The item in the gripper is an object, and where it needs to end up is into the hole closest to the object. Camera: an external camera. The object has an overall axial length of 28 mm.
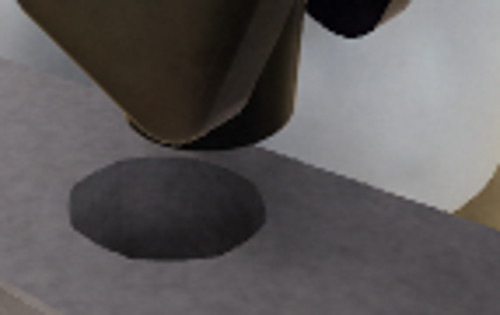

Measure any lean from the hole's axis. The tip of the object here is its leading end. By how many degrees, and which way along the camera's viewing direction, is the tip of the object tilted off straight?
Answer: 5.8° away from the camera
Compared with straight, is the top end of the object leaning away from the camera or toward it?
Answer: Toward
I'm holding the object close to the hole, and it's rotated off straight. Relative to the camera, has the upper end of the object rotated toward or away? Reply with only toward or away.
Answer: toward
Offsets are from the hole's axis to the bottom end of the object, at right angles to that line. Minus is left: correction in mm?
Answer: -3.6 mm
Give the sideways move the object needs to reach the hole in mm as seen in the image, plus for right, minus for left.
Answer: -3.6 mm
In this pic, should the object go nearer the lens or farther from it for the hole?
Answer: Nearer
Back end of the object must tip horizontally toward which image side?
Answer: Right
